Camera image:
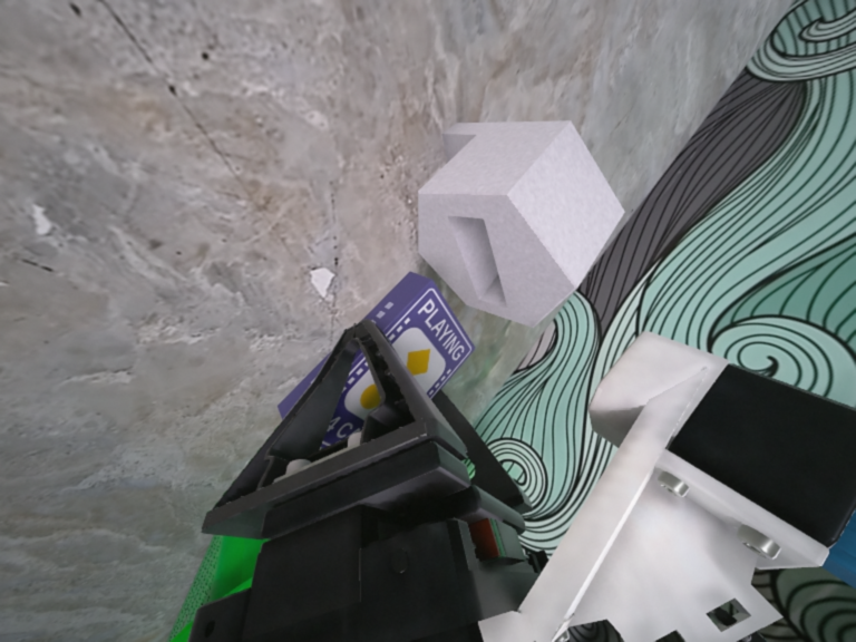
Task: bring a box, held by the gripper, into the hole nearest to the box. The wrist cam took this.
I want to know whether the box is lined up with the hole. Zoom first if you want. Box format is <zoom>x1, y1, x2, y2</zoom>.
<zoom>190, 140, 600, 550</zoom>
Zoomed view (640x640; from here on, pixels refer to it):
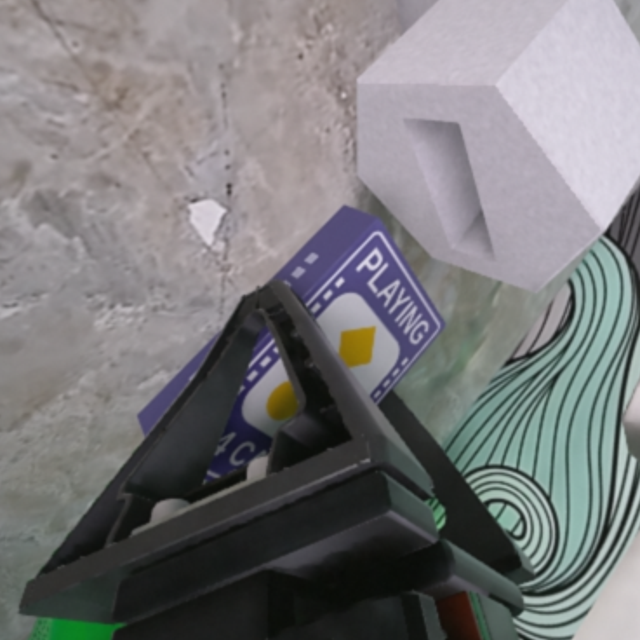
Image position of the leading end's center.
(399, 269)
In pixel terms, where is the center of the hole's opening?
(454, 197)
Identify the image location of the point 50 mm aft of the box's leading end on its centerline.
(304, 374)
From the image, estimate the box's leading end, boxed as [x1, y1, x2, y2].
[344, 203, 447, 325]
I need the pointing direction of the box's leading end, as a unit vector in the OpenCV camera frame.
[0.66, -0.72, 0.22]
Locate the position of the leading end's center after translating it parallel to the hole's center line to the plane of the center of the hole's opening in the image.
(441, 217)
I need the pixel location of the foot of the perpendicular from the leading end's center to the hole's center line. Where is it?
(408, 253)
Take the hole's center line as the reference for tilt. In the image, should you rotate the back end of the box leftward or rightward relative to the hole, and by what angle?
Rightward, 3.1°
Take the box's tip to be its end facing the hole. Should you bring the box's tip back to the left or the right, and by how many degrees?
The left, 3.1°
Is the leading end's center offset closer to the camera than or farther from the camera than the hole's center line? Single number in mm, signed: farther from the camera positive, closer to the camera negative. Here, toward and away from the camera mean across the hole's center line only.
15
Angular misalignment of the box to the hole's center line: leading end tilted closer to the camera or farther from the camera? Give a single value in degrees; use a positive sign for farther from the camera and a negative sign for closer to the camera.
-5.5
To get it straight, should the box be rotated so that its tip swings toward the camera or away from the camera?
Away from the camera
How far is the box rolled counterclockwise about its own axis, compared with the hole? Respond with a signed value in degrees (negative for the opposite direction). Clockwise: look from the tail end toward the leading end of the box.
4.9
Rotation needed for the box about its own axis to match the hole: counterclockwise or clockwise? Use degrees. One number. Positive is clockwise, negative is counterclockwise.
4.9
